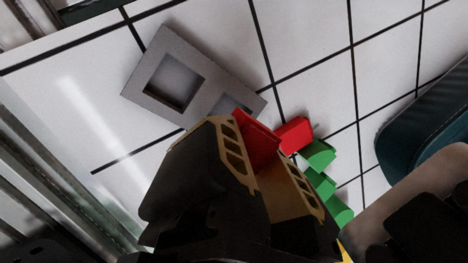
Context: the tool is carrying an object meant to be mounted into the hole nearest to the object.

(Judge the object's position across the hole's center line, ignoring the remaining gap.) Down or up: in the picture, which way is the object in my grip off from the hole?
up
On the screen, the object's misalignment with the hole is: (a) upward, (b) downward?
(a) upward
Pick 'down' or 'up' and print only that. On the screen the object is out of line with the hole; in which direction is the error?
up
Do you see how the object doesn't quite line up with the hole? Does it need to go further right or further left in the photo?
It needs to go further right.
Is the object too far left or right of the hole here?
left
